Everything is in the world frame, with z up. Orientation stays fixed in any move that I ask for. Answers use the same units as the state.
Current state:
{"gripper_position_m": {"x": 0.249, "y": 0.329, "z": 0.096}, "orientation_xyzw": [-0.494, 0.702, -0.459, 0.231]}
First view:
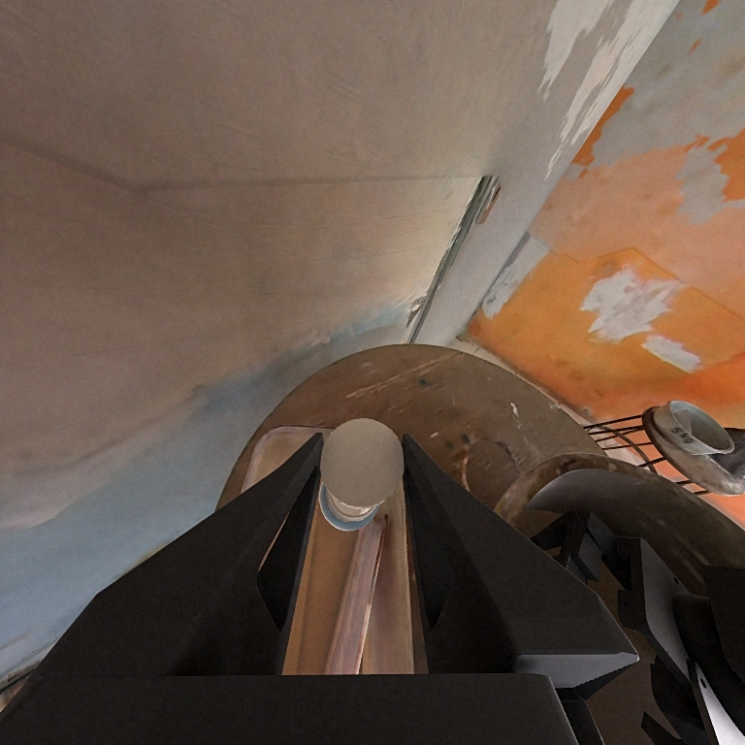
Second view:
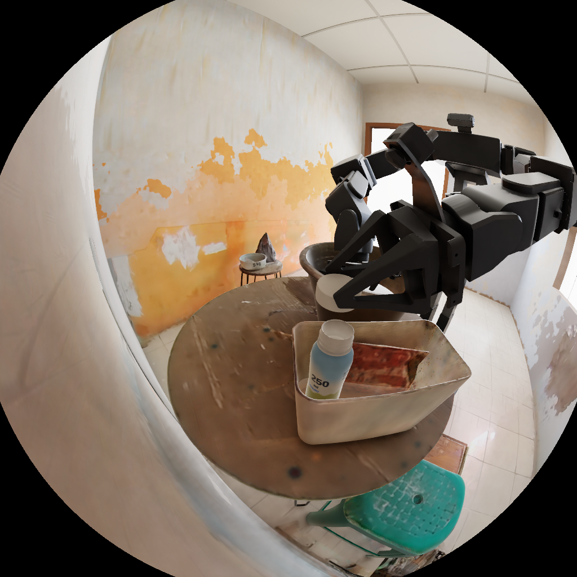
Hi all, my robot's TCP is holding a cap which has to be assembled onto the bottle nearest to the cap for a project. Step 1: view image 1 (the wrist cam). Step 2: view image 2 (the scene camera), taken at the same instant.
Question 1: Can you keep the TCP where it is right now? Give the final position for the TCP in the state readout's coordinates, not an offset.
{"x": 0.249, "y": 0.329, "z": 0.096}
